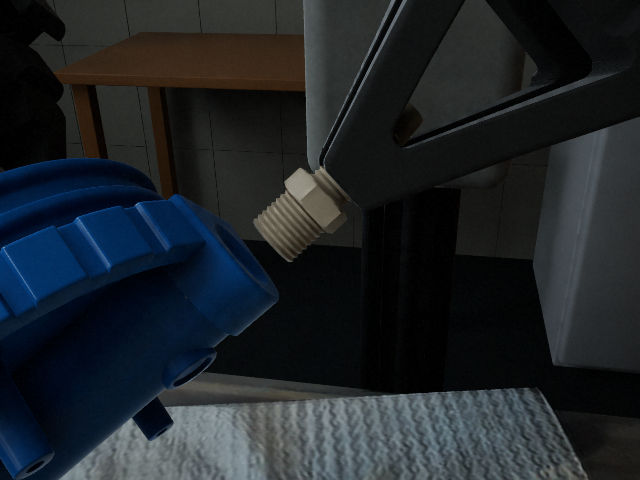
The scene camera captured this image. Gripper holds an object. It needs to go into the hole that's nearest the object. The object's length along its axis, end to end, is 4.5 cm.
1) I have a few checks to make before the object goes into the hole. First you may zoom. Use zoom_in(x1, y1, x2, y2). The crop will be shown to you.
zoom_in(100, 80, 430, 410)
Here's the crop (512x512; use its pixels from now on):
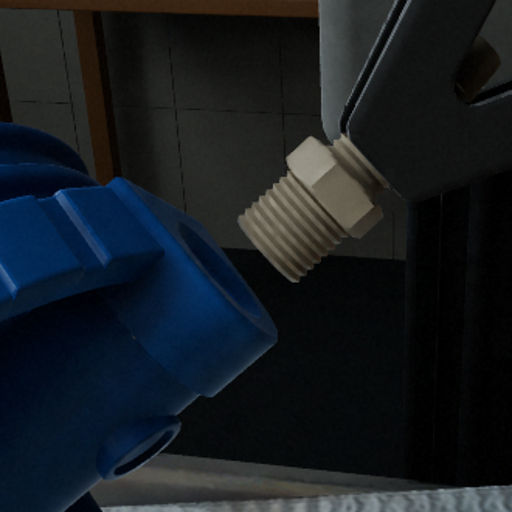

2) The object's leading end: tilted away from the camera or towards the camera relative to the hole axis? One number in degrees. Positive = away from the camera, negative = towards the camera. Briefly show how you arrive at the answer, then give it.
If it were straight, the object would be seen about 84° from end-on
It's seen about 85° from end-on
Its tail end leans 85 - 84 = 1° away from the camera, so its leading end points towards the camera
=> -1

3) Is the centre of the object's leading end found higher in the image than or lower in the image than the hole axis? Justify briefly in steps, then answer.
Leading end at (265, 251), hole at (219, 269)
Gap along the axis ≈ 7.3 mm
Pushed straight in, it lands at (228, 283)
Its miss has a component of 16.8 px down in the image
Scale that way ≈ 6.68 px/mm
Offset = 16.8 / 6.68 = 2.5 mm
=> lower

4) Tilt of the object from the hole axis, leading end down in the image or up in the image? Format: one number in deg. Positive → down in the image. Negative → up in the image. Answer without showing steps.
2
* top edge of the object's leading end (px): (235, 218)
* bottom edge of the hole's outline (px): (256, 312)
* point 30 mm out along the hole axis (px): (370, 139)
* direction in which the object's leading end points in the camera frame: [-0.74, 0.67, 0.04]
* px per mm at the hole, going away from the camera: 1.0
